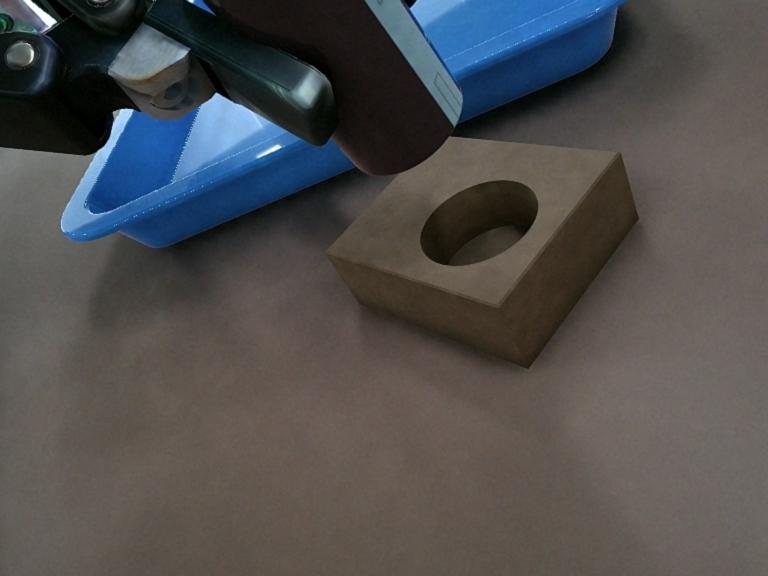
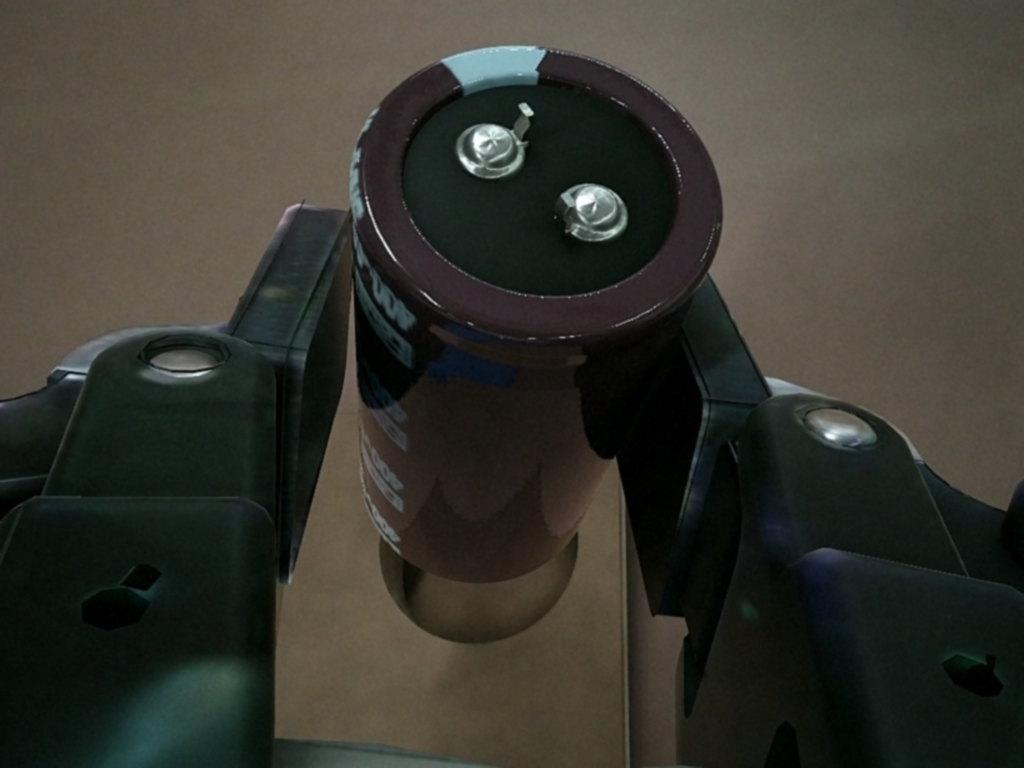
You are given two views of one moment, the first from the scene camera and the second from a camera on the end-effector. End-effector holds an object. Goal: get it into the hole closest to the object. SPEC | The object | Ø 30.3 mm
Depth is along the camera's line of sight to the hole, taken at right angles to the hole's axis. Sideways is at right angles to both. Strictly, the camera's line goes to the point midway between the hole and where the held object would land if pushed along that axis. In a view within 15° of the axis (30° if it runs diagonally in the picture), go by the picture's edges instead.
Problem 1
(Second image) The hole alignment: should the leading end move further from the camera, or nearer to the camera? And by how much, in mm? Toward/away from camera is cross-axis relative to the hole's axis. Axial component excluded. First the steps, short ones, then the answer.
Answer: The second image: leading end at (476, 474), hole at (477, 541)
The first image: leading end at (406, 125), hole at (477, 221)
Let g be the gap along the axis, d the offset away from the second image's camera, and s the offset to the right in the second image
s ≈ 4.4 mm
In the second image it looks 7.6 mm out along the axis: 0.32 g + 0.95 d - 0.04 s = 7.6
In the first image it looks 27.6 mm out along the axis: 0.81 g - 0.23 d - 0.54 s = 27.6
Solving: g = 35.9 mm, d = -3.9 mm
=> Further, 3.9 mm

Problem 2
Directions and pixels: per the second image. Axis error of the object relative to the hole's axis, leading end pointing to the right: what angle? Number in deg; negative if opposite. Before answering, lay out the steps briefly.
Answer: Leading end at (476, 474)
50 mm back along its center line: (525, 252)
If it were straight, that would be at (383, 279)
The difference has a component of 138.2 px to the right
At about 11.31 px/mm, that's 138.2 / 11.31 = 12.2 mm
Its tail end leans asin(12.2 / 50) = 14° that way, so its leading end points to the left
=> -14
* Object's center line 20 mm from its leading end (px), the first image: (359, 65)
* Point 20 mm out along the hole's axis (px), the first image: (449, 162)
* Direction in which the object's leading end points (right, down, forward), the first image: [0.52, 0.46, 0.72]
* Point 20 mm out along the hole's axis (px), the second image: (455, 503)
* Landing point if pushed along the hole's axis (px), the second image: (512, 549)
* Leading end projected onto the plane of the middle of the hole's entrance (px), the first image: (460, 234)

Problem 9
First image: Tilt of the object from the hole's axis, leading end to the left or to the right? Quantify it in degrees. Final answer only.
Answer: Right, 9°

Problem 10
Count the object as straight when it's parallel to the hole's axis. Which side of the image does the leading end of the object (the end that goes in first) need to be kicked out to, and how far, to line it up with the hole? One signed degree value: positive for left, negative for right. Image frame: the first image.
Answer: 9°
